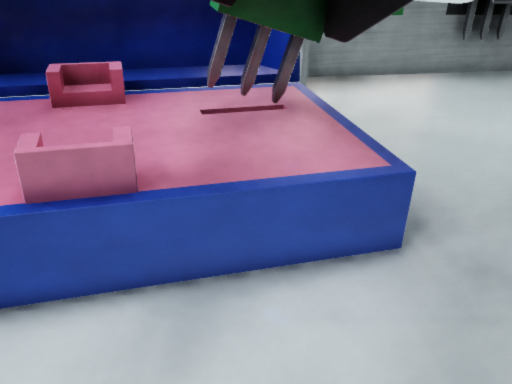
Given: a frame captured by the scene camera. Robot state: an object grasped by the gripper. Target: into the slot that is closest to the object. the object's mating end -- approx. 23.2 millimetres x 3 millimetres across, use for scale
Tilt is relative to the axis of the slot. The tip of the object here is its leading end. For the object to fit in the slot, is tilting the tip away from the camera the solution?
Yes
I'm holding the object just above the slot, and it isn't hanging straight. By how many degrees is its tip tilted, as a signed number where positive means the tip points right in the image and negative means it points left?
-17°
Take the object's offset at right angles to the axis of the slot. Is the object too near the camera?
No
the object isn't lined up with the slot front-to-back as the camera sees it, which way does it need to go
forward, toward the camera
